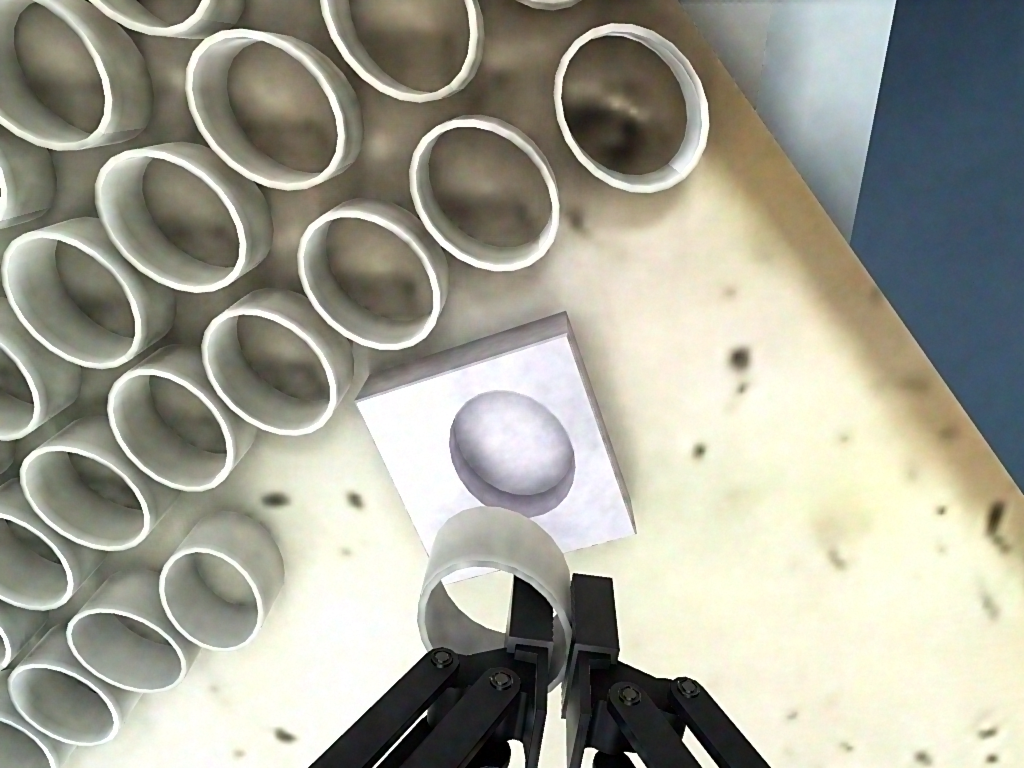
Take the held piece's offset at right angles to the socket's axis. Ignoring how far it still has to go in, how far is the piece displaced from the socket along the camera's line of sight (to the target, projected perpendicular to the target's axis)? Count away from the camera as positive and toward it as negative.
+10.5 mm

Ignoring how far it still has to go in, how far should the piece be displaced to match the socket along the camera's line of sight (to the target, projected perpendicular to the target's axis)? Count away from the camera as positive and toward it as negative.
-10.5 mm
